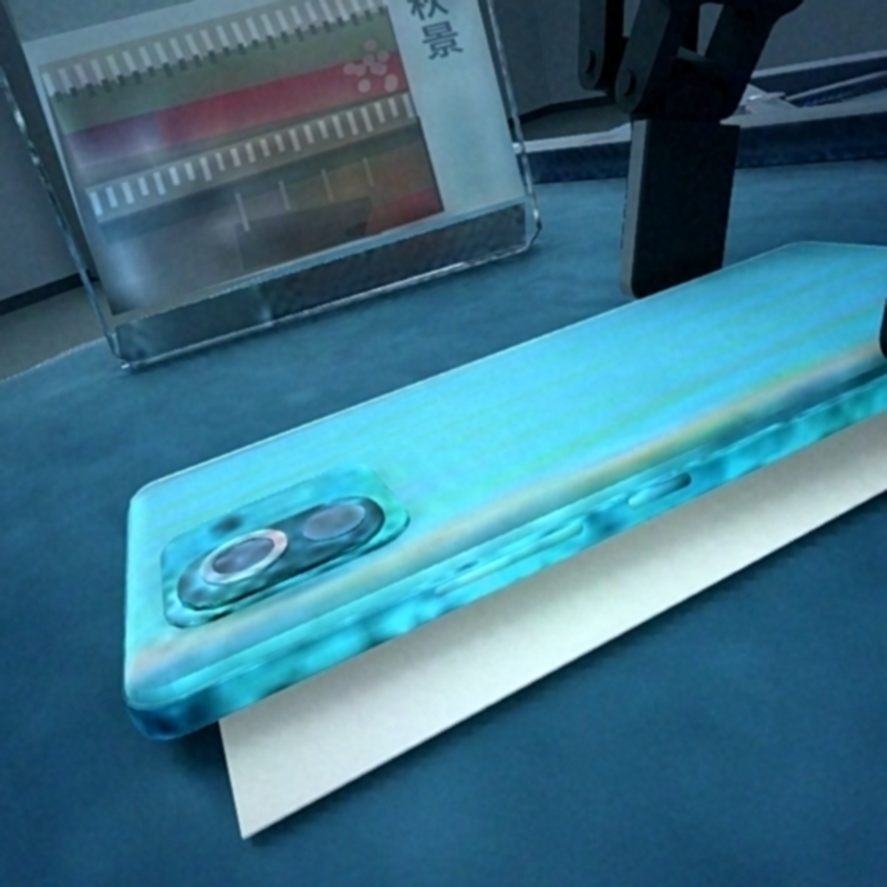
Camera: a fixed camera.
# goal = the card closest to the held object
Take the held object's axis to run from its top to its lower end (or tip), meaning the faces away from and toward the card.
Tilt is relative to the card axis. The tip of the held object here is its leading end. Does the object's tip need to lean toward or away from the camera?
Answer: It needs to lean away from the camera.
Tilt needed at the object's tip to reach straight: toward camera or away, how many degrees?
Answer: Away, 2.6°
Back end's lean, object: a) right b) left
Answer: b
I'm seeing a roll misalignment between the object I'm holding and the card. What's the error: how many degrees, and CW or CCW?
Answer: 2.4° CW
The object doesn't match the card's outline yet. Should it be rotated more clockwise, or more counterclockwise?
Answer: It should be rotated more counterclockwise.
